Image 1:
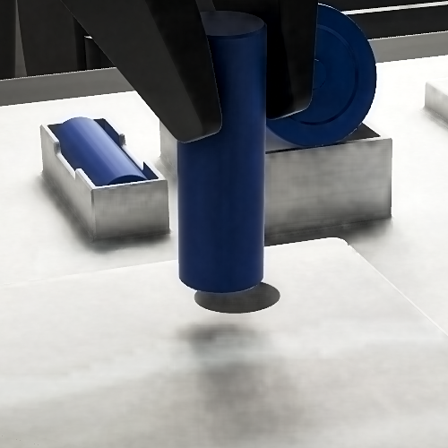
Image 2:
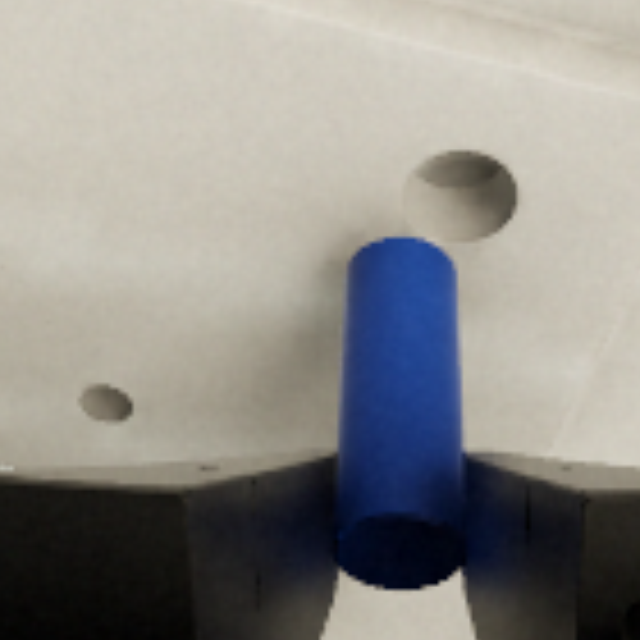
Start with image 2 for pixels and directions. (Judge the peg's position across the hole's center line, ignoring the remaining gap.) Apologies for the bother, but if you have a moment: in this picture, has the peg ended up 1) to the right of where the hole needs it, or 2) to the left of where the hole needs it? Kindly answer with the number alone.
2

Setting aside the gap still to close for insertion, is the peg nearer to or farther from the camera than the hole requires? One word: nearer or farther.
farther

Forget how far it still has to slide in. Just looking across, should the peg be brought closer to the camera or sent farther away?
closer

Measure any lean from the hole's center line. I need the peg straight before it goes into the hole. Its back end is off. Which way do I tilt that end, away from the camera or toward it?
Toward the camera.

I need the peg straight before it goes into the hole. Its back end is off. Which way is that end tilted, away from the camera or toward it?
Away from the camera.

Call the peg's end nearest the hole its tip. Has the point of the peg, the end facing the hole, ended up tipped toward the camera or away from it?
Toward the camera
